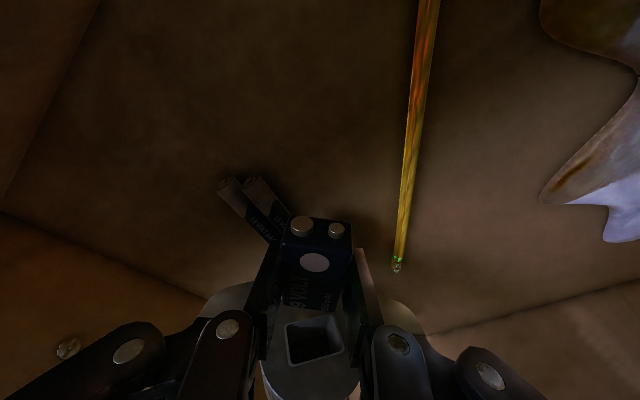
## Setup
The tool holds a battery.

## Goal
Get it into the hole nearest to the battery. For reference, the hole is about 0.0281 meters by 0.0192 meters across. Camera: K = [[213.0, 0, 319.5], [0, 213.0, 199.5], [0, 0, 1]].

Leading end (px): [310, 293]
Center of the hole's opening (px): [313, 337]
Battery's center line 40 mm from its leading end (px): [317, 239]
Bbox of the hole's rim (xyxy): [285, 314, 343, 365]
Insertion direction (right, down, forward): [-0.11, 0.79, 0.60]
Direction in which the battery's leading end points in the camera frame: [-0.09, 0.79, 0.60]
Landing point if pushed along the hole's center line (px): [306, 320]
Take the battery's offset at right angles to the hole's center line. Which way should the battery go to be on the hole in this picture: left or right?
right
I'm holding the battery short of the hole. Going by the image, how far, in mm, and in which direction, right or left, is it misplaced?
5.7 mm, left
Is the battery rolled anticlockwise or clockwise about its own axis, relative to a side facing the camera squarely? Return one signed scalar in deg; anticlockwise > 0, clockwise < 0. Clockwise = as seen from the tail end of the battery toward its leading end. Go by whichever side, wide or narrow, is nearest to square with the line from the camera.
-1
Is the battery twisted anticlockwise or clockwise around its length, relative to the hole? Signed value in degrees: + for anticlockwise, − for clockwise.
-21
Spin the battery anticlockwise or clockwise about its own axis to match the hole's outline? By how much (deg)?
Anticlockwise, 21°
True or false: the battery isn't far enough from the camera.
False
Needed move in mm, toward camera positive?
8.1 mm
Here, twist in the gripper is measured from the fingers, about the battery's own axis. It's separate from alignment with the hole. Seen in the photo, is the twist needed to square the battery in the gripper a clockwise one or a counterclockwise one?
It's a counterclockwise twist.
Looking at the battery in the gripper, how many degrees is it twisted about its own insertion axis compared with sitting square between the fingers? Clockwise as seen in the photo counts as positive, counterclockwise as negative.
4°
